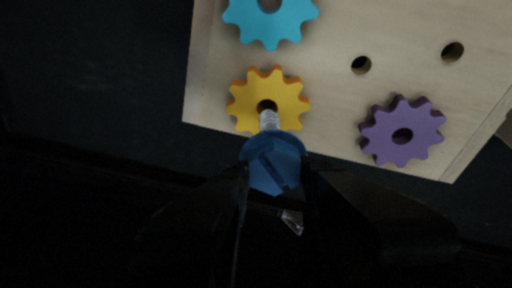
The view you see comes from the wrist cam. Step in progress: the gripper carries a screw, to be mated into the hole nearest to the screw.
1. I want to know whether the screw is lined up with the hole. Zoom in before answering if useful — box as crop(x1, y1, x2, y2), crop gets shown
crop(210, 70, 310, 170)
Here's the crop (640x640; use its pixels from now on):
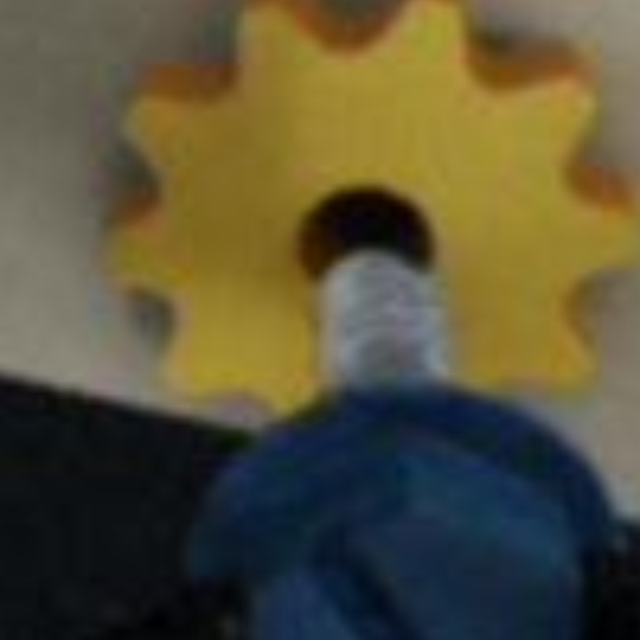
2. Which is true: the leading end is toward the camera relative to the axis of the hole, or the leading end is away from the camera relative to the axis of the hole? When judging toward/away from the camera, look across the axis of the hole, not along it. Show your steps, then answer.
Leading end at (368,300), hole at (365,249)
Gap along the axis ≈ 3.6 mm
Pushed straight in, it lands at (369,282)
Its miss has a component of 33.1 px away from the camera
Scale that way ≈ 8.89 px/mm
Offset = 33.1 / 8.89 = 3.7 mm
=> away
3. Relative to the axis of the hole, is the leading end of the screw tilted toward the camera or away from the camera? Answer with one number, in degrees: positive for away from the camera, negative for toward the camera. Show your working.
Leading end at (368,300)
50 mm back along its center line: (398,596)
If it were straight, that would be at (343,617)
The difference has a component of 23.6 px toward the camera
At about 10.19 px/mm, that's 23.6 / 10.19 = 2.3 mm
Its rear end leans asin(2.3 / 50) = 3° that way, so its leading end points away from the camera
=> 3
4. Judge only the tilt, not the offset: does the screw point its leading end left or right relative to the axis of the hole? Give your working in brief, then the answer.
Leading end at (368,300)
50 mm back along its center line: (398,596)
If it were straight, that would be at (343,617)
The difference has a component of 52.8 px right
At about 12.99 px/mm, that's 52.8 / 12.99 = 4.1 mm
Its rear end leans asin(4.1 / 50) = 5° that way, so its leading end points left
=> left
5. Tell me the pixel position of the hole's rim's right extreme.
(433,254)
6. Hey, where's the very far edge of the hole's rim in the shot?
(360,308)
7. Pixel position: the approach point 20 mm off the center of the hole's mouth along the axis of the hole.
(356,352)
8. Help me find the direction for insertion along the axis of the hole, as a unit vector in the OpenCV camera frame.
[0.07, -0.56, 0.82]
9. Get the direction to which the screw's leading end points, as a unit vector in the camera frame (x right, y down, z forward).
[-0.01, -0.53, 0.85]
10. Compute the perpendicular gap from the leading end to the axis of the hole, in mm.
3.8 mm
